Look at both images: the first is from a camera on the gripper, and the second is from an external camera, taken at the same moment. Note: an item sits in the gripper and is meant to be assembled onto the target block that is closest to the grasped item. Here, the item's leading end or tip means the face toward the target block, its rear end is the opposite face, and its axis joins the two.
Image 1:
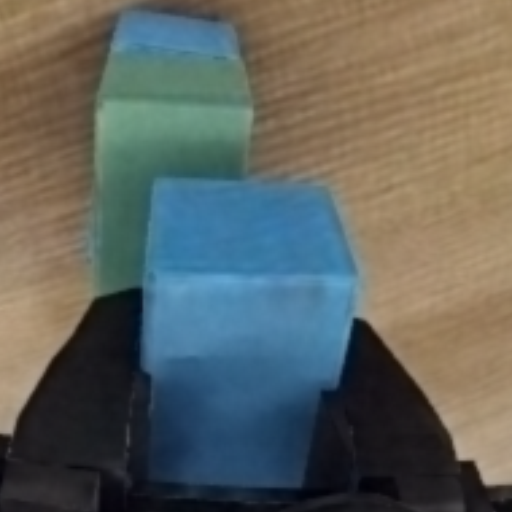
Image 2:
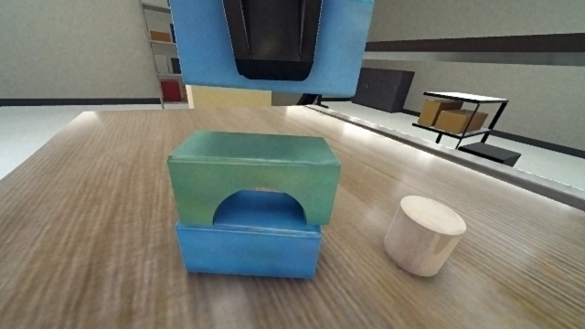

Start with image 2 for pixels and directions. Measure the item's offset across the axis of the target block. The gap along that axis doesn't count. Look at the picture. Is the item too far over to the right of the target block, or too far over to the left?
right

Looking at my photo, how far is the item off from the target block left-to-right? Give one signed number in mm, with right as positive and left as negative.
+4.6 mm

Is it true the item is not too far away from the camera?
No

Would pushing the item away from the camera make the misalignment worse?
Yes

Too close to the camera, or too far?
Too far.
